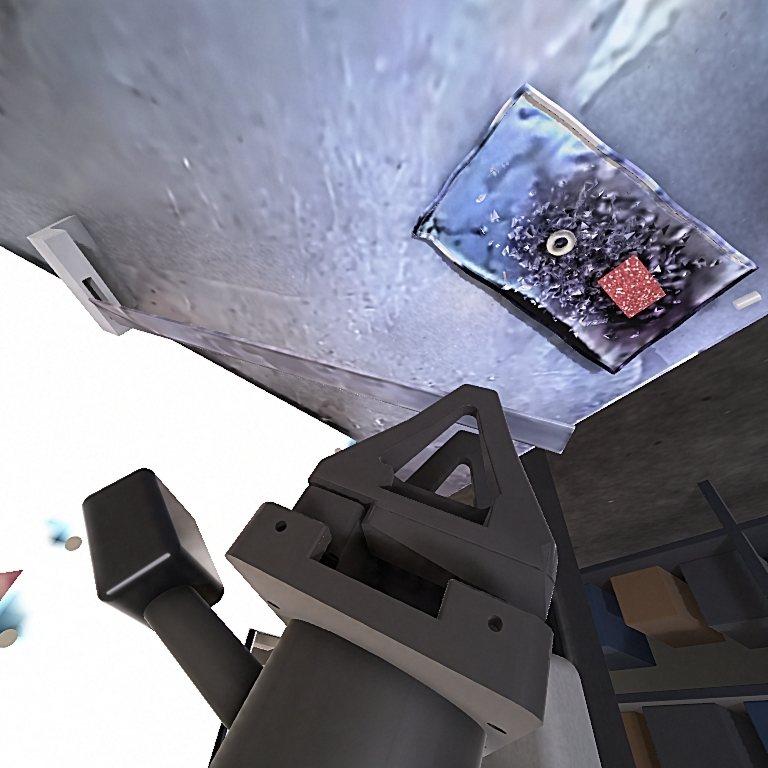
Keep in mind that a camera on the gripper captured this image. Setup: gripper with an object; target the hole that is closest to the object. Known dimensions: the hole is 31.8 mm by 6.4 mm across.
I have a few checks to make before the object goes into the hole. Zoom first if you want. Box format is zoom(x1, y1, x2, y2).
zoom(20, 220, 200, 400)
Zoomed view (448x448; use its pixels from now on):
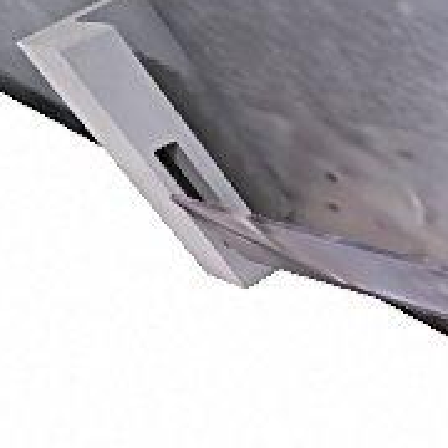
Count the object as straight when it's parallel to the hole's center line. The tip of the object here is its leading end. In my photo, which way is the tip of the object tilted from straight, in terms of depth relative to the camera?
Toward the camera
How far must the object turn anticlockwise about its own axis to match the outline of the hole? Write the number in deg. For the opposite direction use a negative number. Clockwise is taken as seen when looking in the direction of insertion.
-16
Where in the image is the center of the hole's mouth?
(203,196)
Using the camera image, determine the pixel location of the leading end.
(211,228)
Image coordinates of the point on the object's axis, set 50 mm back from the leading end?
(331,261)
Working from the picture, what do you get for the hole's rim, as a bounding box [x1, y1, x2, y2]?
[152, 140, 249, 249]
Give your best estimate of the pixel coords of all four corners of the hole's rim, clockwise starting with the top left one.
(152,151), (175,140), (249,238), (229,249)
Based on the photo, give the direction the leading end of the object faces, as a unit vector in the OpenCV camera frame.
[-0.90, -0.24, 0.37]
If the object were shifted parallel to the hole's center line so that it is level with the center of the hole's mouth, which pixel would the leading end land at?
(196,223)
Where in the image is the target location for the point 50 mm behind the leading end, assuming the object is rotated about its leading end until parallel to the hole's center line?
(299,257)
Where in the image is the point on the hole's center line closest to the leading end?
(219,201)
